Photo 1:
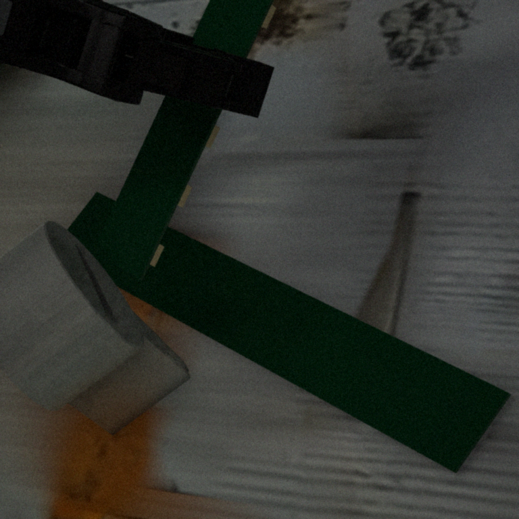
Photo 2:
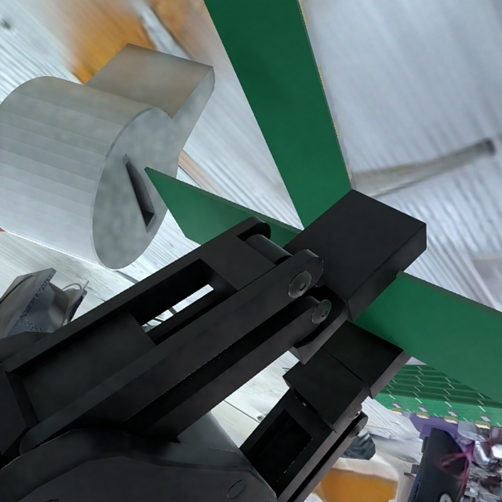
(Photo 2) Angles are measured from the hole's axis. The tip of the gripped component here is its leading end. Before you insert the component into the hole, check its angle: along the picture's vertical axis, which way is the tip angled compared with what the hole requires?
Up

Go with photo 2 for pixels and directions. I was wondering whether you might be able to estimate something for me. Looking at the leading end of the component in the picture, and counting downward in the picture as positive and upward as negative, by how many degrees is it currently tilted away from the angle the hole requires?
-4°

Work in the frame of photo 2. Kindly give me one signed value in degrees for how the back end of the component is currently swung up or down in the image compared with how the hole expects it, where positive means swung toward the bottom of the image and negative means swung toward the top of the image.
+4°

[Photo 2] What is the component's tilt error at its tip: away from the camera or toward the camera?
The tip is off by 28° away from the camera.

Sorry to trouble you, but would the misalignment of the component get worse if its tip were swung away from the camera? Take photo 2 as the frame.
Yes
